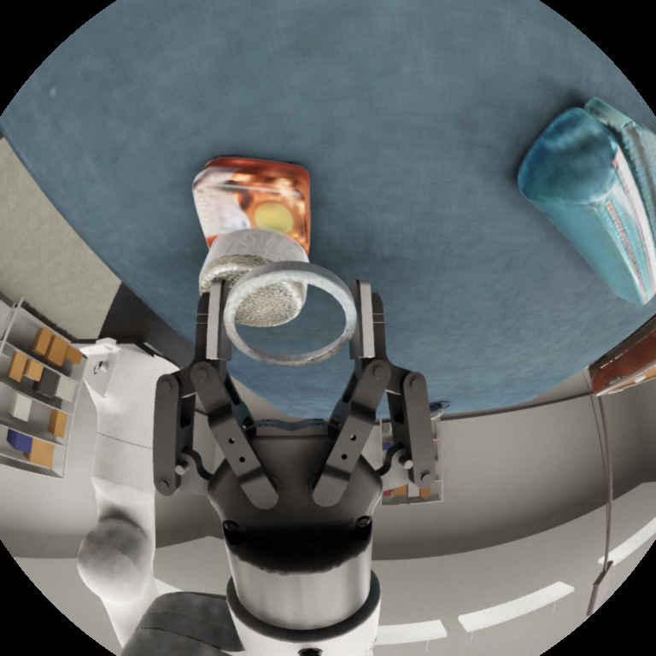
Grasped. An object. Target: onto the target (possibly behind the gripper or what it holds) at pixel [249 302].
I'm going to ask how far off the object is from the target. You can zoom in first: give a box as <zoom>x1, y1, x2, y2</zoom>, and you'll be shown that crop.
<zoom>140, 110, 480, 450</zoom>
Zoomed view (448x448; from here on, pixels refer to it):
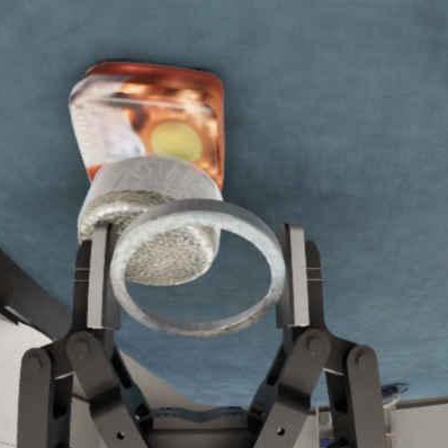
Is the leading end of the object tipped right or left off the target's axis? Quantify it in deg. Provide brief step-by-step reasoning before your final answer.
Leading end at [197, 271]
10 mm back along its center line: [197, 291]
If it were straight, that would be at [195, 295]
The difference has a component of 1.5 px right
At about 2.85 px/mm, that's 1.5 / 2.85 = 0.5 mm
Its back end leans asin(0.5 / 10) = 3° that way, so its leading end points left
Final answer: Left, 3 degrees
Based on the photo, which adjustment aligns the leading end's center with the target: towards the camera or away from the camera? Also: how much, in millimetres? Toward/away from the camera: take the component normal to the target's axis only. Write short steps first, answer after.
Leading end at [197, 271], target at [144, 252]
Gap along the axis ≈ 9.5 mm
Pushed straight on, it lands at [200, 249]
Its miss has a component of 12.6 px towards the camera
Scale that way ≈ 1.43 px/mm
Offset = 12.6 / 1.43 = 8.8 mm
Final answer: Away, 8.8 mm
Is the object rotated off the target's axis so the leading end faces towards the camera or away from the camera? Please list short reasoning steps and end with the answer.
If it were straight, the object would be seen about 59° from end-on
It's seen about 44° from end-on
Its back end leans 59 - 44 = 15° towards the camera, so its leading end points away from the camera
Final answer: Away
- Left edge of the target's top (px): [77, 242]
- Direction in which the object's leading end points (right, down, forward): [-0.10, -0.72, 0.69]
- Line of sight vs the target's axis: 58 degrees
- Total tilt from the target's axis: 16 degrees
